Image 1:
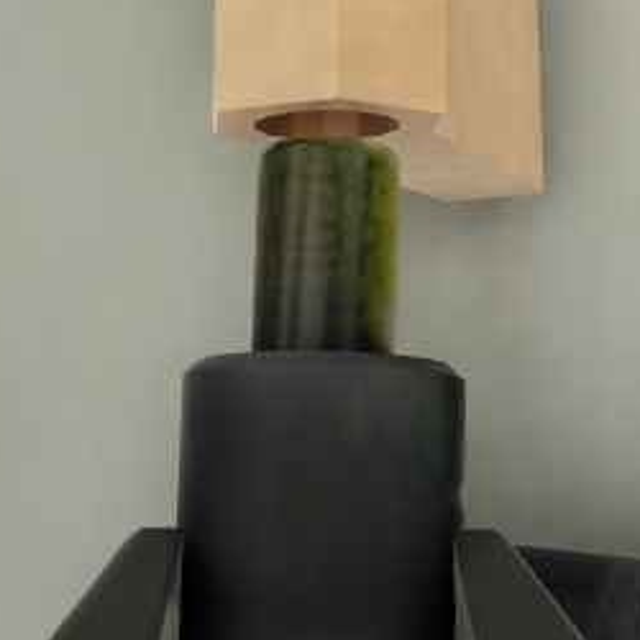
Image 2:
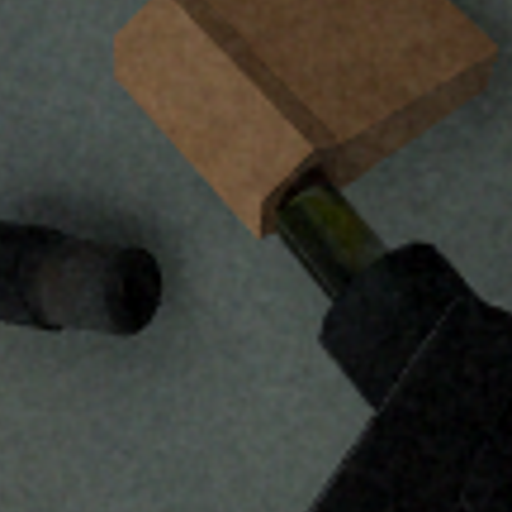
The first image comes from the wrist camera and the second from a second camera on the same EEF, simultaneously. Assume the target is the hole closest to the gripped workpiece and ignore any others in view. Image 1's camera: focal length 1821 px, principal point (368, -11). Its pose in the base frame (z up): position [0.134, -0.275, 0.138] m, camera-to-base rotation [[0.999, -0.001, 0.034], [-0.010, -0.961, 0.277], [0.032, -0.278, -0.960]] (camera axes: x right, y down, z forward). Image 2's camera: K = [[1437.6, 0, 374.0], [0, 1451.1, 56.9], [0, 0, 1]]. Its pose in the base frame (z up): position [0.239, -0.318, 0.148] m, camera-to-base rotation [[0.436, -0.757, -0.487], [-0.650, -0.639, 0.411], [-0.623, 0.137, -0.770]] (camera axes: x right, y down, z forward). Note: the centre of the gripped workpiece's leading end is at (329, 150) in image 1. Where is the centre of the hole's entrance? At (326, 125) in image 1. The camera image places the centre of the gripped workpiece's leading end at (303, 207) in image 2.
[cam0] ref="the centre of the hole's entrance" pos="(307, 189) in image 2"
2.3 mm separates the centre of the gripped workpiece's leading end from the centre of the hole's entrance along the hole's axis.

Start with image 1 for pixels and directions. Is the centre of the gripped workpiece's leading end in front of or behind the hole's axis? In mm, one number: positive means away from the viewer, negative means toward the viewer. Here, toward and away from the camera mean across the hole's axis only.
-3.2
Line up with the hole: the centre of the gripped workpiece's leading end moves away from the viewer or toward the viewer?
Away
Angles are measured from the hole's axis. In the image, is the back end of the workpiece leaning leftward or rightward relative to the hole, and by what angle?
Leftward, 2°
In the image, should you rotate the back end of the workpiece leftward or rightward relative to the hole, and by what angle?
Rightward, 2°
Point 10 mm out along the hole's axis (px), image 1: (327, 274)
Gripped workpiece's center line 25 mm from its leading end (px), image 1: (319, 549)
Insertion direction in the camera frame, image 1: [-0.01, -0.96, 0.28]
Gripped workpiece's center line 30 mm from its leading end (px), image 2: (461, 395)
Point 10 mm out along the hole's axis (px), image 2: (359, 245)
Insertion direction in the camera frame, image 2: [-0.65, -0.64, 0.41]
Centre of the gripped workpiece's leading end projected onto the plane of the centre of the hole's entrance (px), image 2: (291, 193)
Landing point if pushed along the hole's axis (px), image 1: (328, 115)
